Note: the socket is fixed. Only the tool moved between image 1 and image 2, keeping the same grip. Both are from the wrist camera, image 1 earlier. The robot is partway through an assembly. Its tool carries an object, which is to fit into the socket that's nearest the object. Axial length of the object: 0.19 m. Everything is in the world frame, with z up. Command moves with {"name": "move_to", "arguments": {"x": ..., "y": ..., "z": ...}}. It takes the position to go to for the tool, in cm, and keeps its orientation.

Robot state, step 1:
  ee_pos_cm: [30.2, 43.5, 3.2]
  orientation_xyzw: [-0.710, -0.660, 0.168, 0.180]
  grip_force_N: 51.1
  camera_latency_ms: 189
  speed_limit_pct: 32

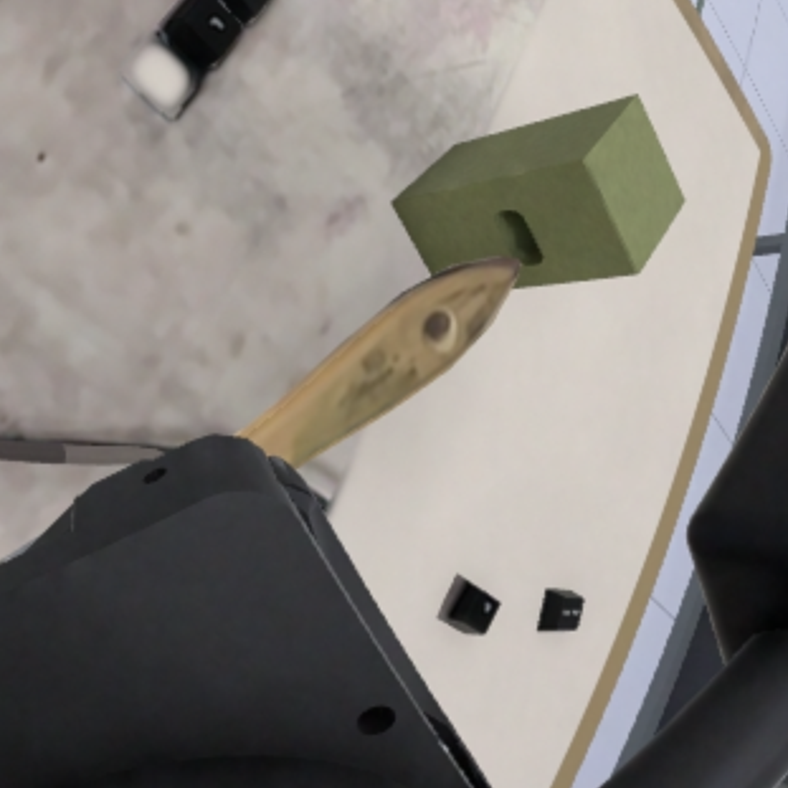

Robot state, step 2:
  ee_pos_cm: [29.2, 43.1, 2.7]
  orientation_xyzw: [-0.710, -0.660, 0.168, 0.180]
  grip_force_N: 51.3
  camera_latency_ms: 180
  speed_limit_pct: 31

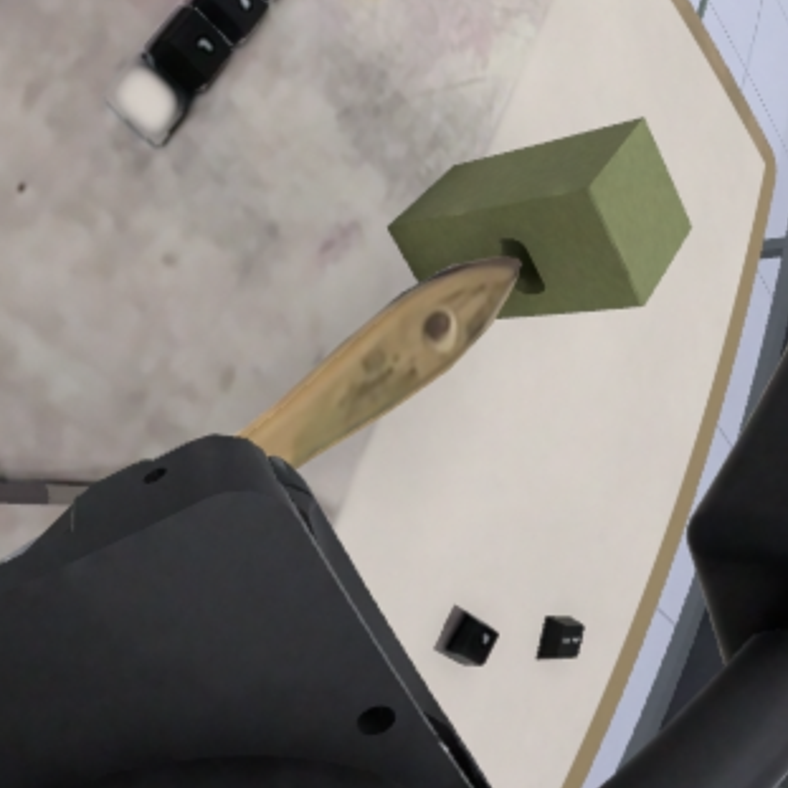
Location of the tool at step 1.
[30.2, 43.5, 3.2]
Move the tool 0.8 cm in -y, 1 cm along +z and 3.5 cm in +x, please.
{"name": "move_to", "arguments": {"x": 32.7, "y": 42.3, "z": 3.7}}
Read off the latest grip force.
51.3 N
